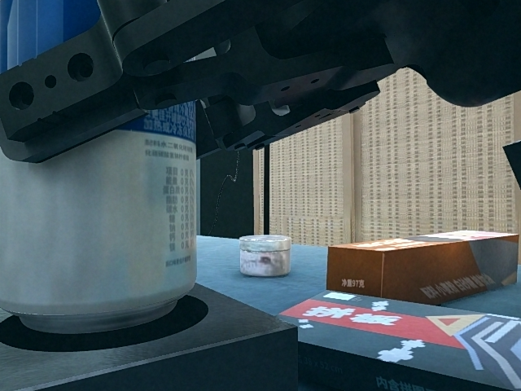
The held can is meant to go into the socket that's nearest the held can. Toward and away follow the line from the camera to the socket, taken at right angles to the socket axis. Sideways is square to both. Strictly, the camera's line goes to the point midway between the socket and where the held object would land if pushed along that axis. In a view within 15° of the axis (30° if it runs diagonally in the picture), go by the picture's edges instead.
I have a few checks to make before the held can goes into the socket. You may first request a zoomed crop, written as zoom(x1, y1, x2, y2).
zoom(0, 81, 310, 391)
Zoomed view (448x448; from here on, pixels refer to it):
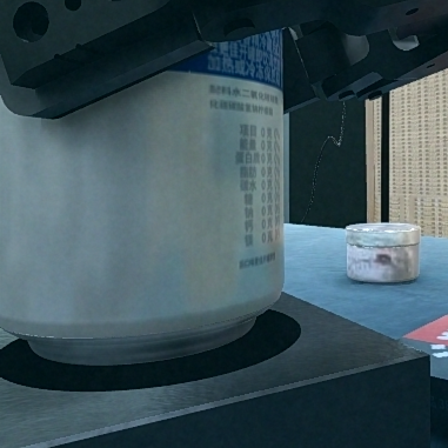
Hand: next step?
Move the held can 2.3 mm right and 1.4 mm toward the camera. Then guide it straight in.
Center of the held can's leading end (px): (150, 331)
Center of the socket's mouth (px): (160, 336)
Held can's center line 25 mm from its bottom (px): (149, 227)
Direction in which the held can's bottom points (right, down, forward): [0.01, 1.00, -0.01]
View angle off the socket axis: 75 degrees
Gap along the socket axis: 1.0 mm
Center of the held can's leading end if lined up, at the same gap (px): (160, 332)
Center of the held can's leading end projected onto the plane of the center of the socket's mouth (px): (150, 335)
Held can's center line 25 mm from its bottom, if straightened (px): (150, 227)
